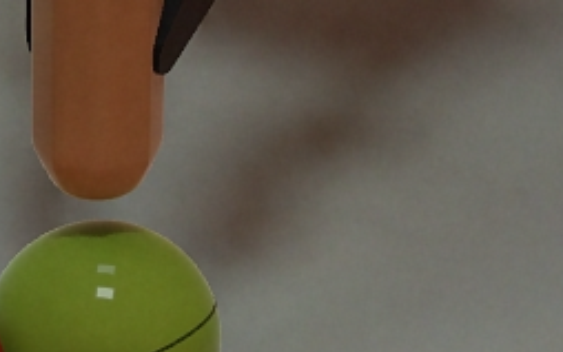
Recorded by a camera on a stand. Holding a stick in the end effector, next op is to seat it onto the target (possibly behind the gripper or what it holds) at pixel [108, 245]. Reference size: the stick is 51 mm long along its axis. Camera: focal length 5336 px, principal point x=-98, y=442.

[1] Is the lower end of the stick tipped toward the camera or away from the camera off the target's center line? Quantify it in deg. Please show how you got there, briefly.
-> If it were straight, the stick would be seen about 52° from end-on
It's seen about 58° from end-on
Its rear end leans 58 - 52 = 6° away from the camera, so its lower end points toward the camera
=> toward, 6°
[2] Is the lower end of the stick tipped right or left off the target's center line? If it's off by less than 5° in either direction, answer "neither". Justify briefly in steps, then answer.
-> Lower end at x=97, y=179
20 mm back along its center line: x=98, y=58
If it were straight, that would be at x=104, y=67
The difference has a component of 7.1 px left
At about 7.1 px/mm, that's 7.1 / 7.1 = 1.0 mm
Its rear end leans asin(1.0 / 20) = 3° that way, so its lower end points right
=> neither
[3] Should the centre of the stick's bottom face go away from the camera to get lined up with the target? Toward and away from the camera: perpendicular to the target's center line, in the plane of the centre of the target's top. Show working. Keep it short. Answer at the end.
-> Lower end at x=97, y=179, target at x=108, y=245
Gap along the axis ≈ 4.0 mm
Pushed straight on, it lands at x=95, y=201
Its miss has a component of 43.2 px away from the camera
Scale that way ≈ 4.32 px/mm
Offset = 43.2 / 4.32 = 10.0 mm
=> no
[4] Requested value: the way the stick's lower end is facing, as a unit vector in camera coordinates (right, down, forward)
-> [0.01, 0.82, 0.57]
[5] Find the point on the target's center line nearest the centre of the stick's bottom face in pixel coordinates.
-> x=110, y=223
